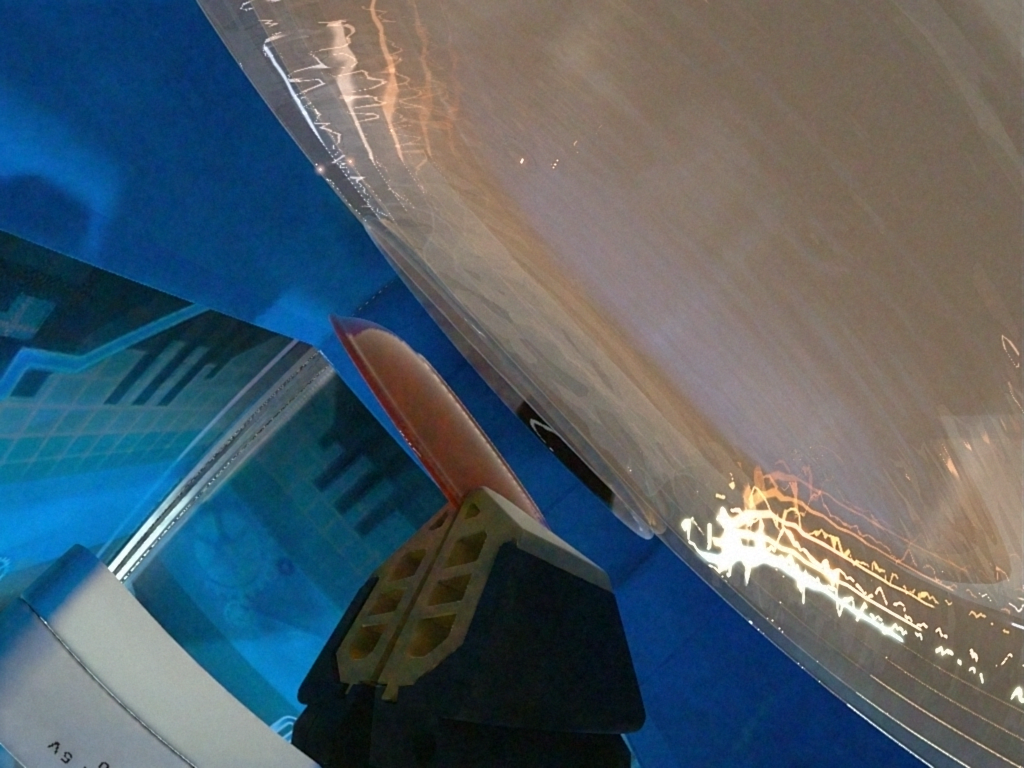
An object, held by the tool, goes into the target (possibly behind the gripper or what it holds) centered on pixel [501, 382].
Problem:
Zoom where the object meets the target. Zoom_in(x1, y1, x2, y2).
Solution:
zoom_in(220, 60, 740, 580)
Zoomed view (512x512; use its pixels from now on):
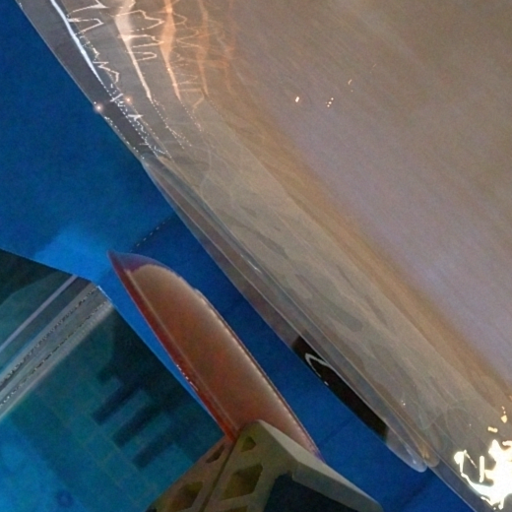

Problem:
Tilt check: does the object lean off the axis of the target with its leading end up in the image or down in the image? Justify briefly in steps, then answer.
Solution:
Leading end at (258, 379)
10 mm back along its center line: (238, 394)
If it were straight, that would be at (239, 396)
The difference has a component of 2.6 px up in the image
At about 2.5 px/mm, that's 2.6 / 2.5 = 1.0 mm
Its rear end leans asin(1.0 / 10) = 6° that way, so its leading end points down in the image
Final answer: down

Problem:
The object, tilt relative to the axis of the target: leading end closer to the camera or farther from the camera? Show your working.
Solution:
If it were straight, the object would be seen about 93° from end-on
It's seen about 86° from end-on
Its rear end leans 93 - 86 = 7° closer to the camera, so its leading end points farther from the camera
Final answer: farther

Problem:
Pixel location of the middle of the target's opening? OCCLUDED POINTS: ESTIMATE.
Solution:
(276, 317)

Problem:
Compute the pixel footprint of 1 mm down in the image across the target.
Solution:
2.7

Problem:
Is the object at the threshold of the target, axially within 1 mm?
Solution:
no

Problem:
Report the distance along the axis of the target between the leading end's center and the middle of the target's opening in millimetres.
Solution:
21.4 mm

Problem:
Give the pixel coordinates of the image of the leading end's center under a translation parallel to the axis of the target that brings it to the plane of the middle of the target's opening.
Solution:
(297, 344)

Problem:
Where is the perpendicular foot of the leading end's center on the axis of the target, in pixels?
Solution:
(233, 356)
